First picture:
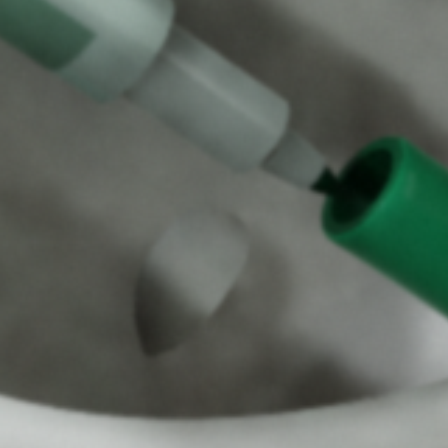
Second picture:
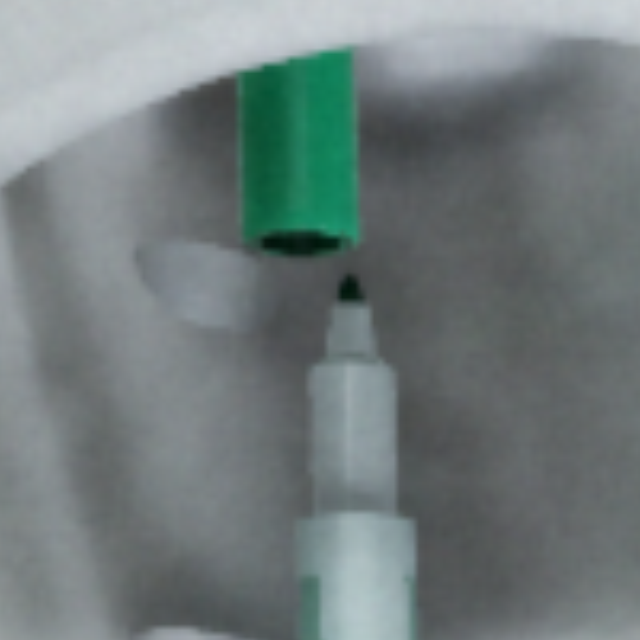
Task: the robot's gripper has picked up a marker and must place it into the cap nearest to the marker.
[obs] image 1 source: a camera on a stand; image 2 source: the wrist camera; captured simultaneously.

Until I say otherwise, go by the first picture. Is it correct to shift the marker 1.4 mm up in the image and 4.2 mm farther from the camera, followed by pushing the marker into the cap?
Yes. It's already straight, so go ahead.
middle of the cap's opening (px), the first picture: (361, 185)
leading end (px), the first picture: (339, 192)
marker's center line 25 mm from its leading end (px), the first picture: (97, 25)
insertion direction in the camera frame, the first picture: [0.82, 0.51, 0.27]
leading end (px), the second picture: (349, 274)
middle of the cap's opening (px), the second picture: (301, 243)
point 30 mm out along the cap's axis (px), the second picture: (307, 587)
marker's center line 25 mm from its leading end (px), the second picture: (356, 564)
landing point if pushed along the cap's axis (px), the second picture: (348, 237)
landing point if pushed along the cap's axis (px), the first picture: (370, 213)
